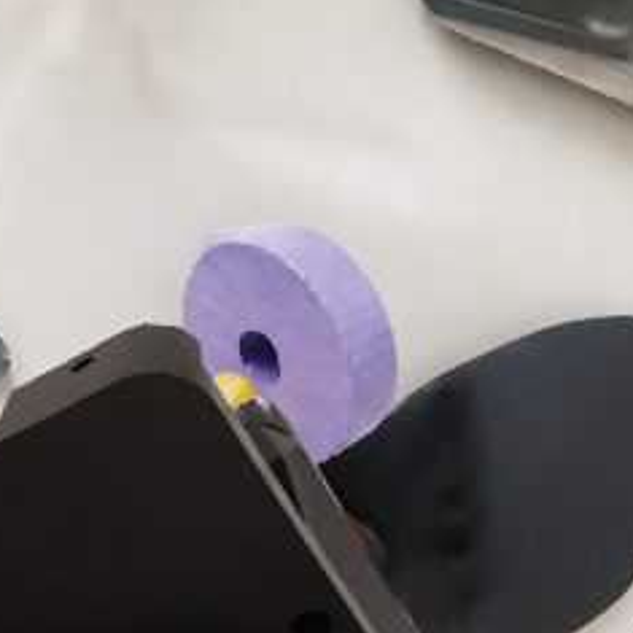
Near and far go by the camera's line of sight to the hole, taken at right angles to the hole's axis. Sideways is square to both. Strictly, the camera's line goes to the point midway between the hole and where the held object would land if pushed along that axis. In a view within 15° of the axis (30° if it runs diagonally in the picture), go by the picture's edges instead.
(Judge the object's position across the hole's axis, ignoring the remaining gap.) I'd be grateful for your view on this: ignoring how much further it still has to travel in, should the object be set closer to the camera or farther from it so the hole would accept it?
closer
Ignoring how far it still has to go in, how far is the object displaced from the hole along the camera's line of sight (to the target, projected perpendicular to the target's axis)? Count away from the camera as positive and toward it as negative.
+6.0 mm
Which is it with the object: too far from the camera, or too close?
Too far from the camera, 6.0 mm.
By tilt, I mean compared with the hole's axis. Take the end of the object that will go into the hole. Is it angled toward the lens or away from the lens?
Toward the lens
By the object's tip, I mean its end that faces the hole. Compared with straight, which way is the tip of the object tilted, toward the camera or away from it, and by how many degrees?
Toward the camera, 10°
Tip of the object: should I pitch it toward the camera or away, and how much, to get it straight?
Away, 10°
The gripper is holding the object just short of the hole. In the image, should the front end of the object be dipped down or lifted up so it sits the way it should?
down
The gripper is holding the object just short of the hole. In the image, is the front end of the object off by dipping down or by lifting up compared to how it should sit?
up
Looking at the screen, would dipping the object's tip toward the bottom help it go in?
Yes
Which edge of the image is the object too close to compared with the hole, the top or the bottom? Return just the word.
bottom
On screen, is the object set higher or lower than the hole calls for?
lower
